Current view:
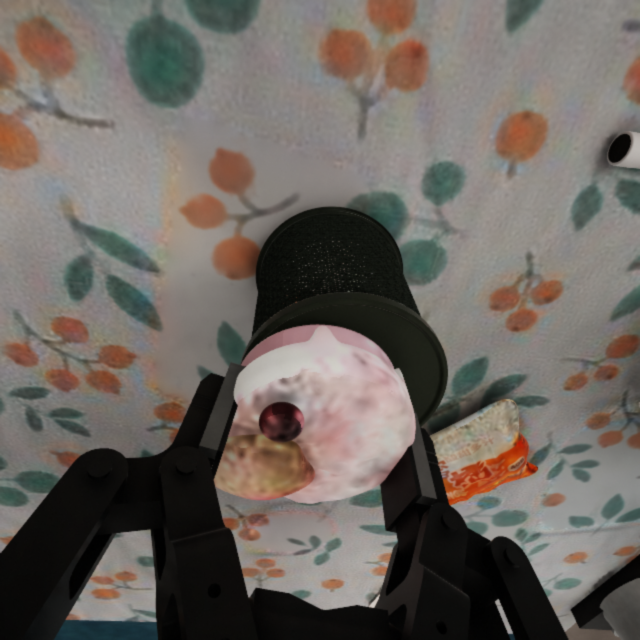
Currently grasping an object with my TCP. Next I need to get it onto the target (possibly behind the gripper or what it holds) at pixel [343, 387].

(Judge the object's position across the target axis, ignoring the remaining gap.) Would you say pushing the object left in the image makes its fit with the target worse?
Yes
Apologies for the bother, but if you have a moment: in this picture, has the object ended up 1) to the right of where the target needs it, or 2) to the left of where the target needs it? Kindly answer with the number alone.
2
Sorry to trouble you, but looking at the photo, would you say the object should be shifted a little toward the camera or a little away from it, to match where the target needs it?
away
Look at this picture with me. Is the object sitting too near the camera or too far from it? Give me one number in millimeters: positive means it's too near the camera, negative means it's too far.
+5 mm
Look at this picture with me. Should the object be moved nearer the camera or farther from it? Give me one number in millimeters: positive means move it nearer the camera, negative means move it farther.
-5 mm
